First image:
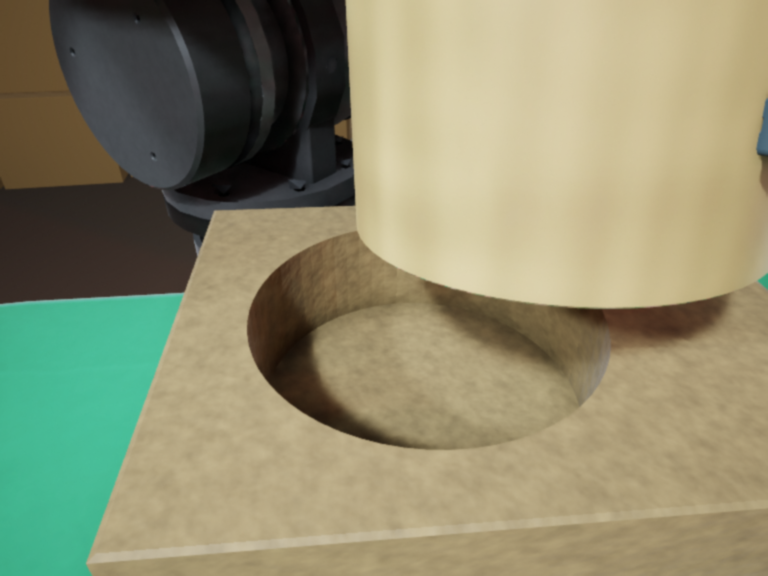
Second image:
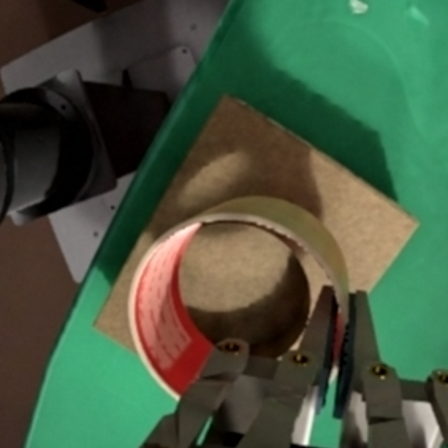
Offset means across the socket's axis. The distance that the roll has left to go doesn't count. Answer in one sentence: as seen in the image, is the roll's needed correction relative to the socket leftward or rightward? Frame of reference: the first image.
Its needed correction is leftward.

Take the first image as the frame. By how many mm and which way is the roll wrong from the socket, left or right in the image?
24 mm right

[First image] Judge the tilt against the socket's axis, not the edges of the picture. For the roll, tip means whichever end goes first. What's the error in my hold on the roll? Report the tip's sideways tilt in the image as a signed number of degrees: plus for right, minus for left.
4°

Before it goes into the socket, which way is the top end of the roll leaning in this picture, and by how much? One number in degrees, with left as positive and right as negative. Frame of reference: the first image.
4°

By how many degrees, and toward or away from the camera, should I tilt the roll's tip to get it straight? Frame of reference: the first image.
8 degrees, away from the camera.

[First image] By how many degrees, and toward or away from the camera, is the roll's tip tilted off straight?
8 degrees, toward the camera.

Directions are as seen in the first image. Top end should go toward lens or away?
toward
